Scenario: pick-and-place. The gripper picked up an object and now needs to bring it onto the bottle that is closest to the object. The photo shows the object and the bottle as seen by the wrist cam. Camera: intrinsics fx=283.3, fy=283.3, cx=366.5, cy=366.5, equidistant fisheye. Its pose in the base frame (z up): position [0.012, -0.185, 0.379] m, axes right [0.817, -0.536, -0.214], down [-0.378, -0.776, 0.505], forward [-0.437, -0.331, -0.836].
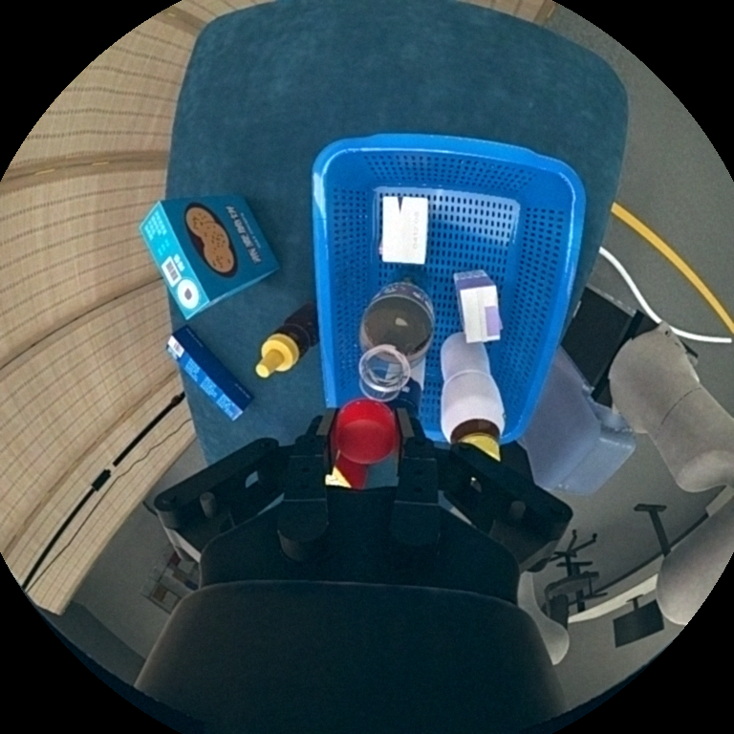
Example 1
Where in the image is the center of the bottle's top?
x=379, y=385

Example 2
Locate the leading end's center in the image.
x=366, y=423

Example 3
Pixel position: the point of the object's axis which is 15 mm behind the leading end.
x=365, y=440

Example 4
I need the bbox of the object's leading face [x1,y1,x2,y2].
[337, 398, 394, 445]

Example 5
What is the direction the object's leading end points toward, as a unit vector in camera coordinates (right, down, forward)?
[0.01, -0.37, 0.93]

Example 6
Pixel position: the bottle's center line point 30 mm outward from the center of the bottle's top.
x=369, y=418

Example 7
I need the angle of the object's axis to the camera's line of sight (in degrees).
33°

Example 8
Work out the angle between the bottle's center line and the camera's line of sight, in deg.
36°

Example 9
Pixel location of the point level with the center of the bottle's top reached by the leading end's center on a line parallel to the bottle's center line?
x=375, y=395

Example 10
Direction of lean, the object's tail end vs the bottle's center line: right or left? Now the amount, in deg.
Right, 9°

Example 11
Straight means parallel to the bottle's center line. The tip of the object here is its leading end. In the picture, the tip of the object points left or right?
left

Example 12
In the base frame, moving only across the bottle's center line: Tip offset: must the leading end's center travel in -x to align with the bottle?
No

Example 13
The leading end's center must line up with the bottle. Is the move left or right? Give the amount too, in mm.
Right, 0.7 mm

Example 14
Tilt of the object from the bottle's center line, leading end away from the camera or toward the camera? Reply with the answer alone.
Away

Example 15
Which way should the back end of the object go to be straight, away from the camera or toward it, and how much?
Away from the camera, 12 degrees.

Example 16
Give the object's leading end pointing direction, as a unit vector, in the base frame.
[-0.26, -0.03, -0.97]

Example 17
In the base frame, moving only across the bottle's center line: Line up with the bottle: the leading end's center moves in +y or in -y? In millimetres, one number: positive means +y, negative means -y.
5.1

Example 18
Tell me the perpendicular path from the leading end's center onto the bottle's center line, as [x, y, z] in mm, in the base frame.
[6.4, 5.1, 0.0]

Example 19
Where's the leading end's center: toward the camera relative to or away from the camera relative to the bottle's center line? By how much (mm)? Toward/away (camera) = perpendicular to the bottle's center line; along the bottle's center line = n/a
Away, 8.1 mm

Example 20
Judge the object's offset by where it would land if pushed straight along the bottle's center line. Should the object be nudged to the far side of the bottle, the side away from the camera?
No
